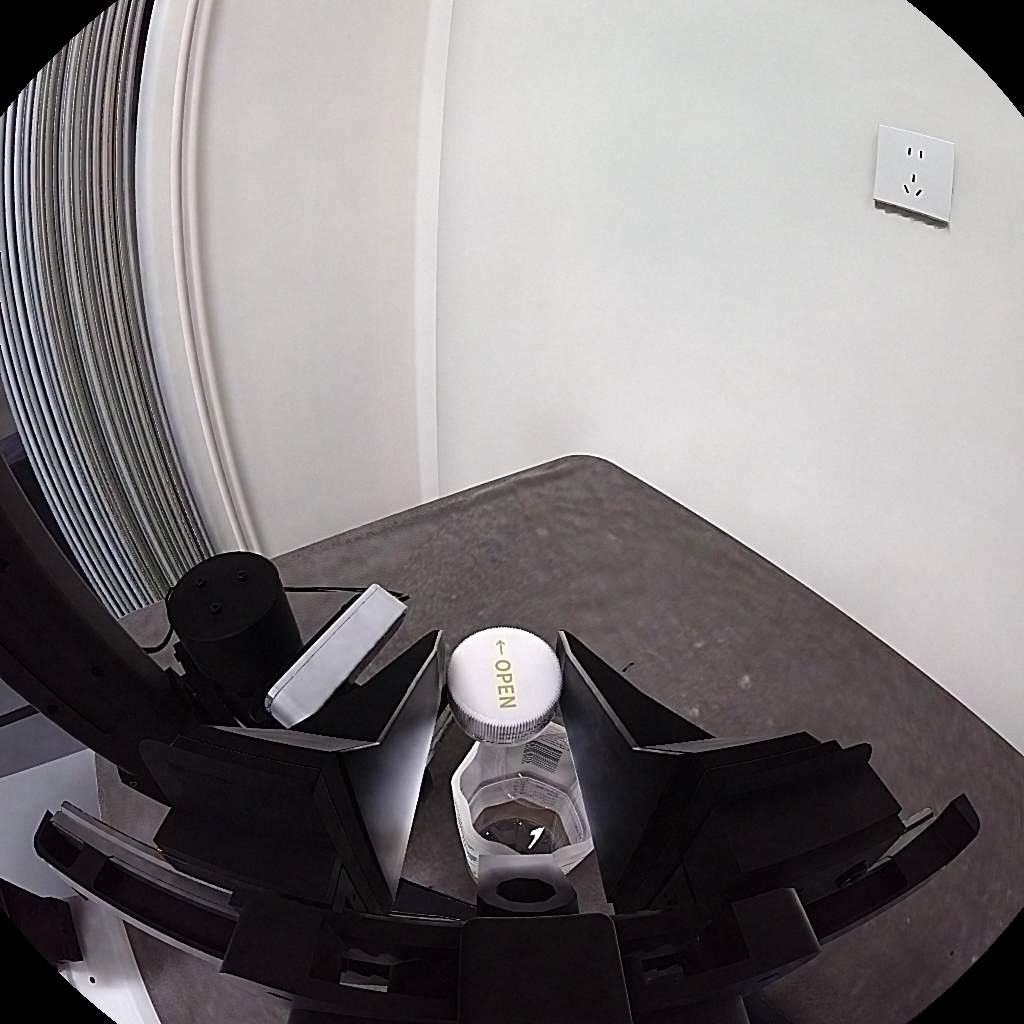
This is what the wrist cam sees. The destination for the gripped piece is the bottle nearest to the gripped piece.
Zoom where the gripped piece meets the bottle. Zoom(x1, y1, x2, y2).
zoom(380, 630, 670, 920)
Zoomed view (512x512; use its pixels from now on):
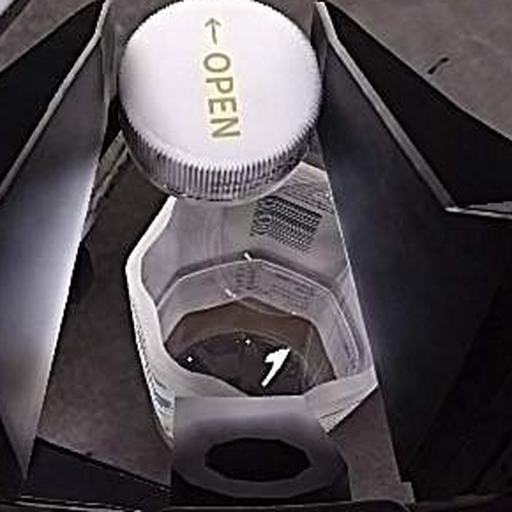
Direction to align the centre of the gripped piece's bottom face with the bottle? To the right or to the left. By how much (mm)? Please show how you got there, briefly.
Lower end at [216, 121], bottle at [295, 209]
Gap along the axis ≈ 17.3 mm
Pushed straight on, it lands at [214, 169]
Its miss has a component of 85.9 px to the left
Scale that way ≈ 5.79 px/mm
Offset = 85.9 / 5.79 = 14.8 mm
=> 14.8 mm right
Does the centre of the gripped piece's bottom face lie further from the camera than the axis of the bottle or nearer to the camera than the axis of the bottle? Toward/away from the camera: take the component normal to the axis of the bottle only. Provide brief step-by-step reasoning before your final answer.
Lower end at [216, 121], bottle at [295, 209]
Gap along the axis ≈ 17.3 mm
Pushed straight on, it lands at [214, 169]
Its miss has a component of 28.1 px further from the camera
Scale that way ≈ 5.0 px/mm
Offset = 28.1 / 5.0 = 5.6 mm
=> further
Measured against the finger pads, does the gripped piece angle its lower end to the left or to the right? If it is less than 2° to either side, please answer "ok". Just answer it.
ok
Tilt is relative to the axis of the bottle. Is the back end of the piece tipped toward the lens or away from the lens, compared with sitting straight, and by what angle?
Toward the lens, 4°
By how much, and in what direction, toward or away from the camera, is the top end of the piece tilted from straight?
4° toward the camera
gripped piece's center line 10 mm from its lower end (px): [219, 91]
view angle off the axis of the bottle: 25°
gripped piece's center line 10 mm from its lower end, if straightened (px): [218, 87]
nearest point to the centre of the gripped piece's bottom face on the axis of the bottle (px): [306, 163]
